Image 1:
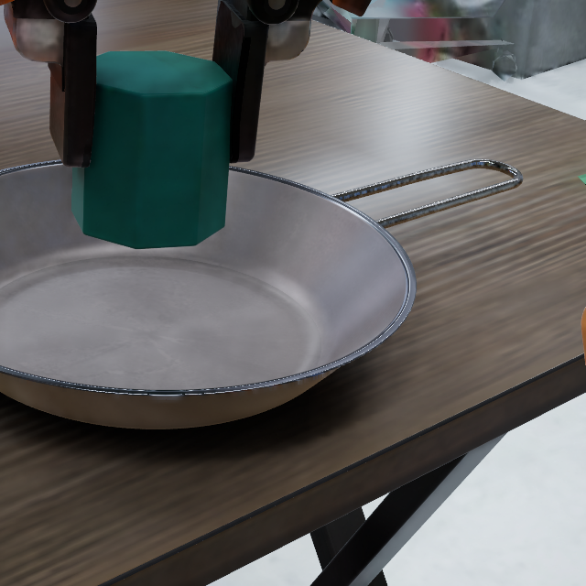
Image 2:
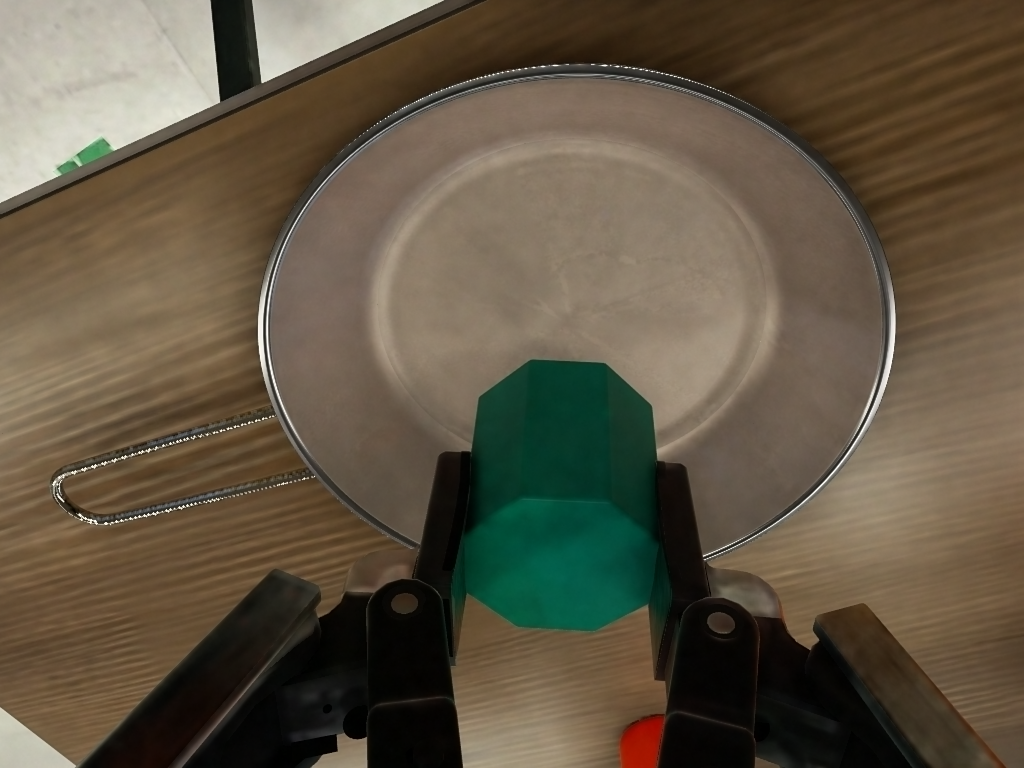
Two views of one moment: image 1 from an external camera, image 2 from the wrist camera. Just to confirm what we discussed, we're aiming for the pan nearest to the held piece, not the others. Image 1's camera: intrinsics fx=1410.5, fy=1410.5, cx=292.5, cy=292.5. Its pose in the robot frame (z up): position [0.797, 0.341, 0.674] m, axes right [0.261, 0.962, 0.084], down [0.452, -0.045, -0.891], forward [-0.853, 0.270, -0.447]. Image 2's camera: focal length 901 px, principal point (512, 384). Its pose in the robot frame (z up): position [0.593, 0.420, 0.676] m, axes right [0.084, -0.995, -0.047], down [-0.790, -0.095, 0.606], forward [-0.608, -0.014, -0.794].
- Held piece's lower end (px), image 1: (148, 220)
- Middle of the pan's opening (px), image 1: (151, 257)
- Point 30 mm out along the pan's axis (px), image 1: (155, 147)
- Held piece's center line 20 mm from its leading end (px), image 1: (151, 147)
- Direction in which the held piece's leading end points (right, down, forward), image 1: [-0.08, 0.90, 0.42]
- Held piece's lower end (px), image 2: (563, 426)
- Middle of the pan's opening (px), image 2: (570, 377)
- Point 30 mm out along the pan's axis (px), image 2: (571, 471)
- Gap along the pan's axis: 6.3 mm
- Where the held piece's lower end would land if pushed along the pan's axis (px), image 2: (563, 408)
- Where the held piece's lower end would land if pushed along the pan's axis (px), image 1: (147, 242)

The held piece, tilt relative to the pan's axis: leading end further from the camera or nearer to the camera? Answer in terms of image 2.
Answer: Nearer

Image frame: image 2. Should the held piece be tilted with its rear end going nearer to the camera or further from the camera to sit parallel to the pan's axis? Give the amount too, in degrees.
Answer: 2 degrees nearer

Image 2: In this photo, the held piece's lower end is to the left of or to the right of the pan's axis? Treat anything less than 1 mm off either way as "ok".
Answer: Left

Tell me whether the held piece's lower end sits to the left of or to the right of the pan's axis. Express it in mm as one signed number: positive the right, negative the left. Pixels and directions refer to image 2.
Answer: -1.6

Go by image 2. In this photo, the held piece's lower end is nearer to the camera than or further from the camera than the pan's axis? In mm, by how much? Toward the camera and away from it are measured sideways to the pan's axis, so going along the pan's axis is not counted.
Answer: 8.7 mm further

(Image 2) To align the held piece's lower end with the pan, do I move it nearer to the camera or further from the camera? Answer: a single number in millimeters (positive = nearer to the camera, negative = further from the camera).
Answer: 8.7

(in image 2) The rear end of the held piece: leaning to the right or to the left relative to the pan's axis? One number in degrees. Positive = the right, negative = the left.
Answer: -1

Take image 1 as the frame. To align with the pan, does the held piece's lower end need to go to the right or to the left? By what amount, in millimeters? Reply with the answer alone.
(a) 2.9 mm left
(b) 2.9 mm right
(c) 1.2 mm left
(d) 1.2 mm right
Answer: d

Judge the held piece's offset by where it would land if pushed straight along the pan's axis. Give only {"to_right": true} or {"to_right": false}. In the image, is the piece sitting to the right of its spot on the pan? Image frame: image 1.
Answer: {"to_right": false}
